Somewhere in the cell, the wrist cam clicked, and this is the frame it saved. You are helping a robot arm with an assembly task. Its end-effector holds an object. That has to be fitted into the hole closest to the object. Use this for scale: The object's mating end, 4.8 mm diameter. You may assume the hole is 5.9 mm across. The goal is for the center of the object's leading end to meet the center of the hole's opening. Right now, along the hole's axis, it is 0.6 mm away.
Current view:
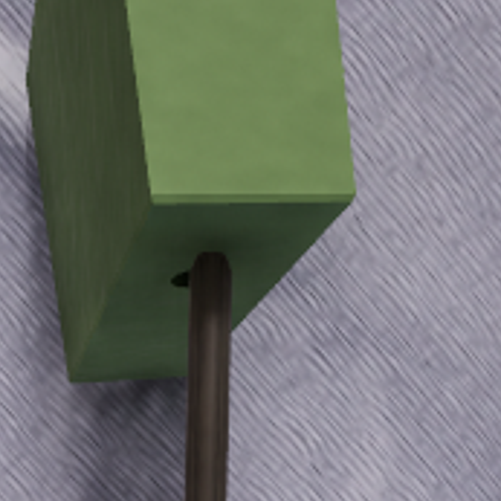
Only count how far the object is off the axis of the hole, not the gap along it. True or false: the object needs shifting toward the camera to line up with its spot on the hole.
False
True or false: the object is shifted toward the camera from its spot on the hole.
True
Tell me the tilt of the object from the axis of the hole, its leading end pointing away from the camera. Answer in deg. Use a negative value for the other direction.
-1
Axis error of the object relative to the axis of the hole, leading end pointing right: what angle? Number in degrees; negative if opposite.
9
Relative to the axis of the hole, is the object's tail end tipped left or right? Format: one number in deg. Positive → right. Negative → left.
-9
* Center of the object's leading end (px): (211,256)
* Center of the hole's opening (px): (197,278)
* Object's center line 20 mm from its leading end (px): (206,455)
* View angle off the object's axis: 72°
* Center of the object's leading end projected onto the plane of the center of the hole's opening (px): (210,250)
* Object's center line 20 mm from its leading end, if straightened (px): (235,453)
